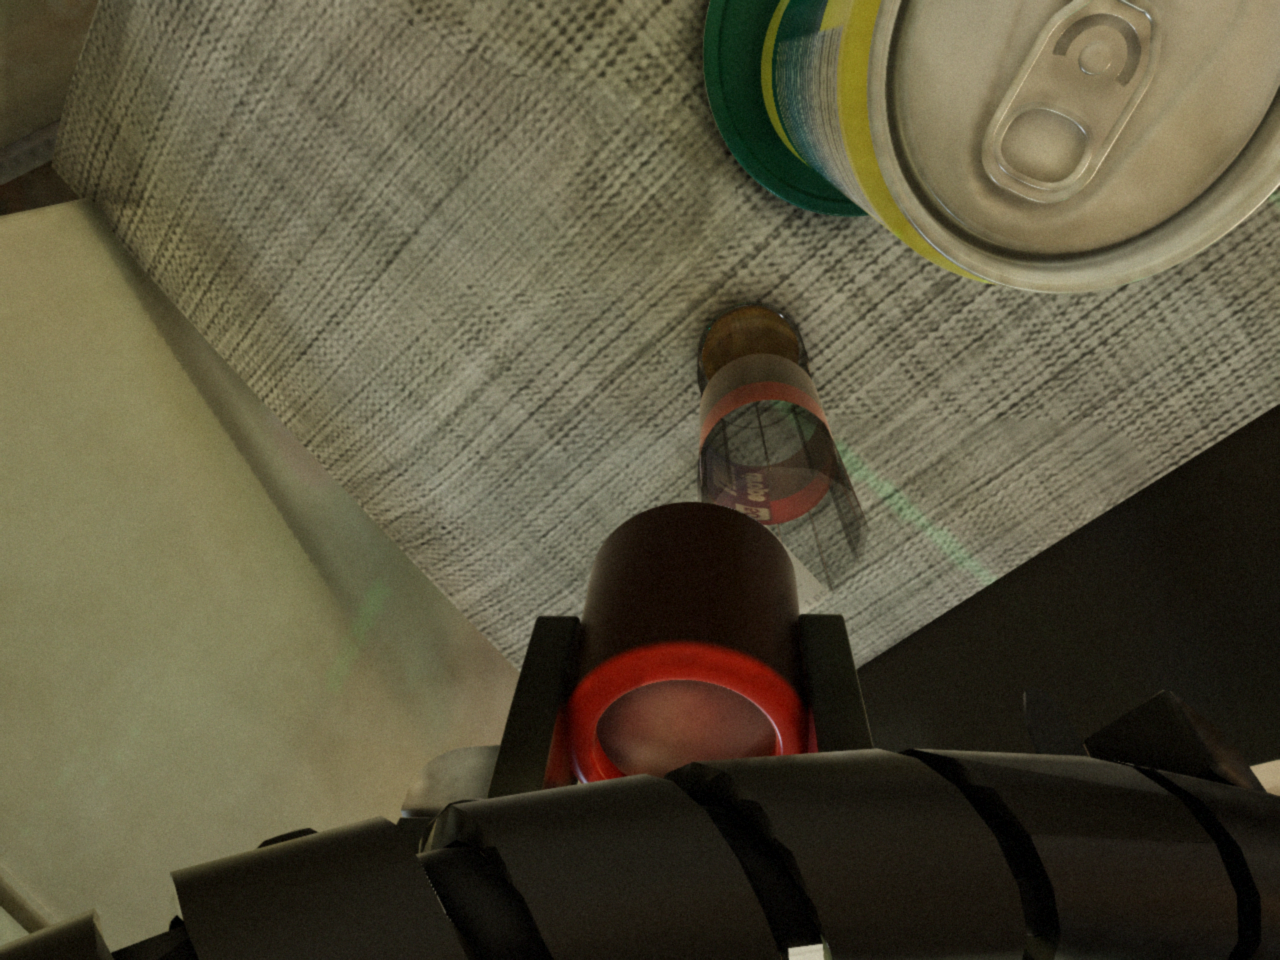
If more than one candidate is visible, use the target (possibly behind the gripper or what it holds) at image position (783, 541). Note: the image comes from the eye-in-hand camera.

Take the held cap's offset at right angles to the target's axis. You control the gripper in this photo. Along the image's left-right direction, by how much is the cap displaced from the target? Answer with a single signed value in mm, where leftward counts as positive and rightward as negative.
+18.2 mm

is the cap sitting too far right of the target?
no

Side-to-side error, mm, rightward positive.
-18.2 mm

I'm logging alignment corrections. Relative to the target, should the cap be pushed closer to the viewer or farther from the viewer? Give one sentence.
It should be pushed closer to the viewer.

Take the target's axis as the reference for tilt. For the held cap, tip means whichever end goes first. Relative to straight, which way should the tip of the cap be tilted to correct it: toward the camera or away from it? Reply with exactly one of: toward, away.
away
